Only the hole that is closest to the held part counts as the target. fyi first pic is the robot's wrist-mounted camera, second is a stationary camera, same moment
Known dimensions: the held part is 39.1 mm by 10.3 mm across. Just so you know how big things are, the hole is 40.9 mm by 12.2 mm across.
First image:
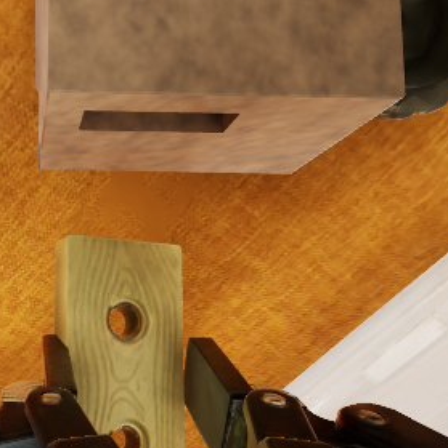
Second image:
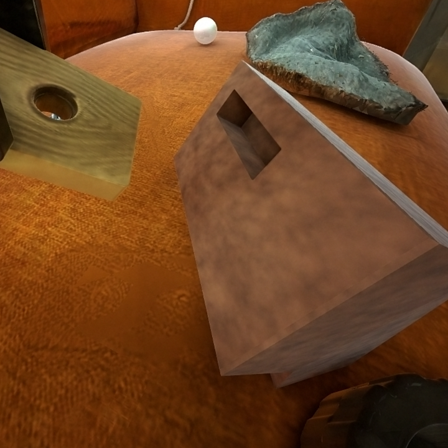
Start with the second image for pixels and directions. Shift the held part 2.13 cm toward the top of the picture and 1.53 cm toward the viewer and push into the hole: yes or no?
No. Twist the held part 17° anticlockwise, as seen from its rear end. Then make that move, and guide it straight in.
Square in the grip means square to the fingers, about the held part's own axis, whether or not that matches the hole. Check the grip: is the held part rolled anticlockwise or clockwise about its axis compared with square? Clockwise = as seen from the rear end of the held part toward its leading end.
clockwise
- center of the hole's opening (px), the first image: [156, 122]
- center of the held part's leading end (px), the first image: [118, 243]
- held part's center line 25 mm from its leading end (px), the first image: [118, 321]
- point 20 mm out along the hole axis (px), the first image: [156, 193]
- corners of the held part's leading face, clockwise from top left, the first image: [55, 241], [67, 233], [182, 244], [163, 251]
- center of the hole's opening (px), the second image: [242, 128]
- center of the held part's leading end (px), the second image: [130, 146]
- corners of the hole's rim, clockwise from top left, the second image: [234, 88], [281, 149], [252, 180], [215, 114]
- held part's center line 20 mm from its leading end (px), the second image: [70, 121]
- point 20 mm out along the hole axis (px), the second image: [192, 101]
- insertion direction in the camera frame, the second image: [0.82, 0.33, 0.47]
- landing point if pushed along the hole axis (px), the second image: [196, 172]
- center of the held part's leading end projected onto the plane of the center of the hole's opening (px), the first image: [119, 157]
